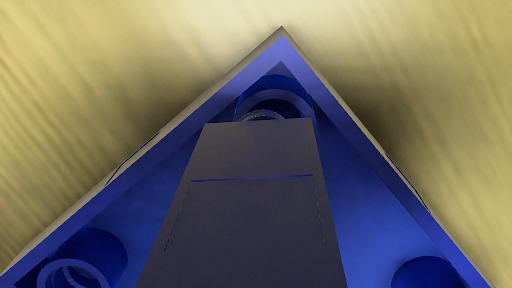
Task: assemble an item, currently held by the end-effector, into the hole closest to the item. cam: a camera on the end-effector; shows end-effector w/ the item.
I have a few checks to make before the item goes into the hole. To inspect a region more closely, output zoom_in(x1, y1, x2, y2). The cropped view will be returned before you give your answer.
zoom_in(170, 48, 410, 288)
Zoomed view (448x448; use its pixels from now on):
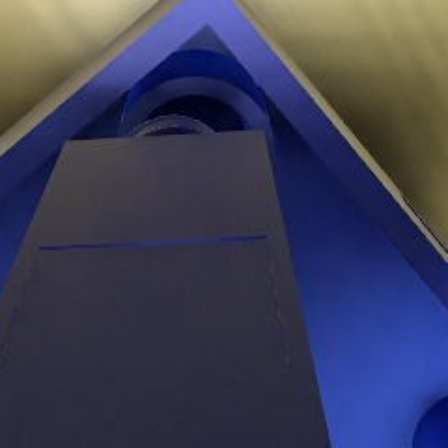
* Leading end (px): (173, 167)
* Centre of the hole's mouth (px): (194, 155)
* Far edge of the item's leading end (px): (172, 219)
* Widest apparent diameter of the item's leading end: 113 px
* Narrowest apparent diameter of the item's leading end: 104 px
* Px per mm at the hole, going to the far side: 4.8
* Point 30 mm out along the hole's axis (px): (195, 213)
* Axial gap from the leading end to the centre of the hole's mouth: 14.2 mm
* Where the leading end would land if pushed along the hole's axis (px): (175, 143)
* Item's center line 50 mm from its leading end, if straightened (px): (166, 298)

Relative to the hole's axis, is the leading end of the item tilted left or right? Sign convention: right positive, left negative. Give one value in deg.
0

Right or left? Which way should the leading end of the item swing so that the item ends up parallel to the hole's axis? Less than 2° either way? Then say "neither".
neither

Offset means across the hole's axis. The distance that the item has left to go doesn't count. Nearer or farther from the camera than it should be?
nearer

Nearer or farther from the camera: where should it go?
farther

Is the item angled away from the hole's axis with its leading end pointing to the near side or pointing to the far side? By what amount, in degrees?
Near side, 1°
